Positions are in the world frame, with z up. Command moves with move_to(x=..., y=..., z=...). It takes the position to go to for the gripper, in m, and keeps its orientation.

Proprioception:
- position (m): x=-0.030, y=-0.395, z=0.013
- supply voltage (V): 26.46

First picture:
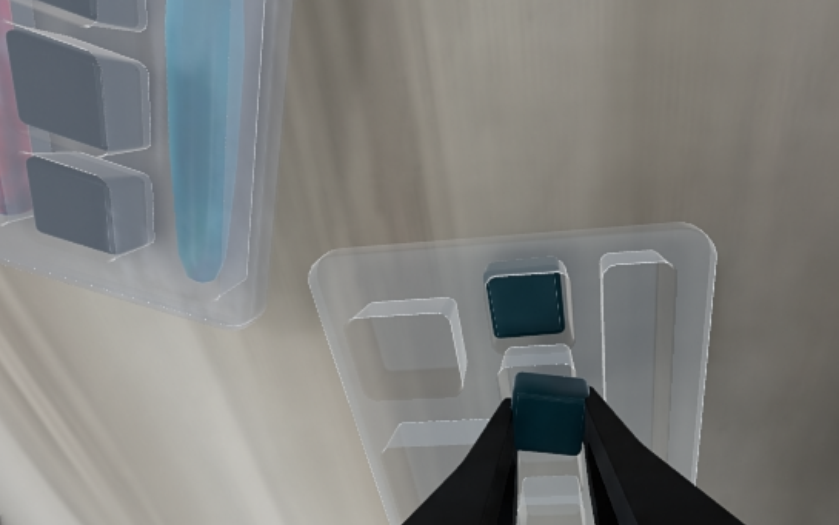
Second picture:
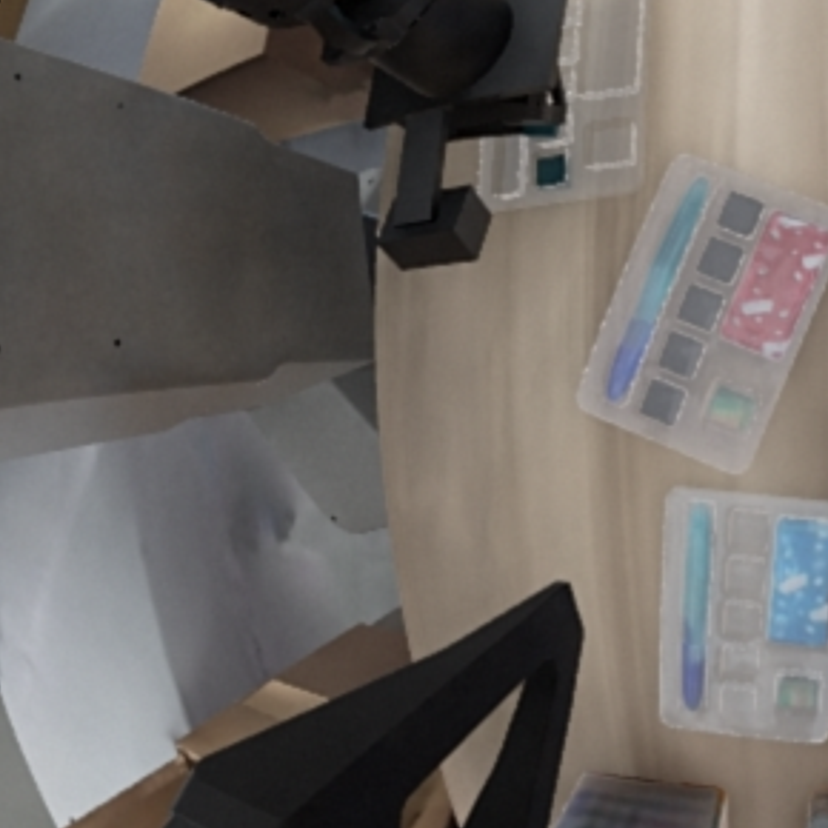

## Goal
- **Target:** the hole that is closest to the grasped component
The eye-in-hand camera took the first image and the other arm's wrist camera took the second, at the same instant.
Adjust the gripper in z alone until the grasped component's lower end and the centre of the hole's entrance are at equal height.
move_to(x=-0.030, y=-0.395, z=0.012)

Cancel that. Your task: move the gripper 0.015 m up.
move_to(x=-0.030, y=-0.395, z=0.028)

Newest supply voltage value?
26.46 V
